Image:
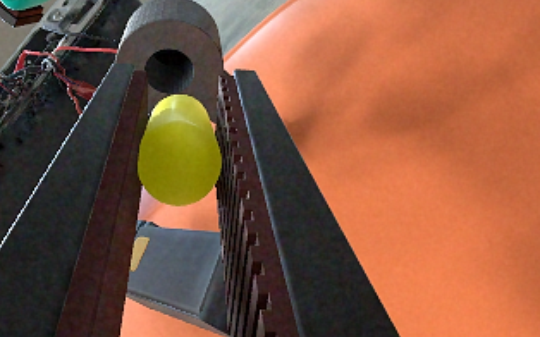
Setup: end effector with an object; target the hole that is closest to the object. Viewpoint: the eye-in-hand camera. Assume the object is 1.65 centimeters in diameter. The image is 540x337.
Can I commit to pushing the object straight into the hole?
Not yet. Swing the object's rear end 23.2 deg farther from the camera, pivoting on its leading end. Shift the object 4.4 mm left and 4.4 mm farther from the camera. Then push it straight in.
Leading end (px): (179, 123)
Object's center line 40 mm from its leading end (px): (179, 157)
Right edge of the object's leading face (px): (209, 125)
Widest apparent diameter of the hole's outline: 50 px
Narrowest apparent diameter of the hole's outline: 45 px
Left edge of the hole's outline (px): (144, 70)
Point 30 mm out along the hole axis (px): (165, 114)
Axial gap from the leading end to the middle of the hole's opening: 41.7 mm
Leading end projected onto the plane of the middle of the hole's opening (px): (182, 62)
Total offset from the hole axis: 6.2 mm
